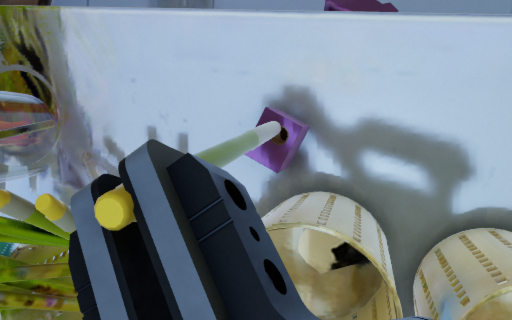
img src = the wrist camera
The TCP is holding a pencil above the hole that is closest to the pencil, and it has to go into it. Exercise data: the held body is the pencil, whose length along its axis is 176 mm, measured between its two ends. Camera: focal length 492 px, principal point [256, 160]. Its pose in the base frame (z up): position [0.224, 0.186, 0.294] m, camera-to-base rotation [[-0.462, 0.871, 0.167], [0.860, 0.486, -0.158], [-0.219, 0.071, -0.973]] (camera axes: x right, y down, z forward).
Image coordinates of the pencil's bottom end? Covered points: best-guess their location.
[274, 127]

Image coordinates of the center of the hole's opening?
[279, 135]

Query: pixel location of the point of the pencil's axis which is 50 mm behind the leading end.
[255, 137]

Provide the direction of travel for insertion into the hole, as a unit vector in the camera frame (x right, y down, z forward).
[0.22, -0.07, 0.97]

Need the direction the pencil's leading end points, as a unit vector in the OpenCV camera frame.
[0.19, -0.14, 0.97]

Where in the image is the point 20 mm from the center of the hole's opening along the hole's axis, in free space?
[272, 135]

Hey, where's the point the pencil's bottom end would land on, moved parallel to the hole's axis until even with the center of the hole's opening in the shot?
[277, 127]

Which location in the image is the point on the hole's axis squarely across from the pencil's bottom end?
[276, 135]

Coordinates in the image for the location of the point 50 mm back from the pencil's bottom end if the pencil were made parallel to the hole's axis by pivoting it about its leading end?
[252, 128]

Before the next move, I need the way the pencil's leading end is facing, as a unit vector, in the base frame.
[-0.05, -0.06, -1.00]

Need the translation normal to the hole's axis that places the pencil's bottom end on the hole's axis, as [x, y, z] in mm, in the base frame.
[2.9, 2.8, 0.0]

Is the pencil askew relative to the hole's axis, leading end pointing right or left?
left

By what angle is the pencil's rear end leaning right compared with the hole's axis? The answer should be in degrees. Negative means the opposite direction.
+2

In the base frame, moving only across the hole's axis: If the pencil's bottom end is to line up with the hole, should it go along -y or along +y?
+y

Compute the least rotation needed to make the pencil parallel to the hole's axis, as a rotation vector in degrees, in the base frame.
[3, -3, 0]

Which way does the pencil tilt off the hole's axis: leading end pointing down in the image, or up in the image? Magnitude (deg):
up, 4°

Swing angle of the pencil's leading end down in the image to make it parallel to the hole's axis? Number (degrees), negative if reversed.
+4

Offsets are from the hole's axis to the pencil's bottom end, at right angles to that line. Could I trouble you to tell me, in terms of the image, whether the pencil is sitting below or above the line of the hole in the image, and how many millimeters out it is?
Above, 4 mm

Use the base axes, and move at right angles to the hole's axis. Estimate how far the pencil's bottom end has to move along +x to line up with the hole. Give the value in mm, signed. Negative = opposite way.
+3
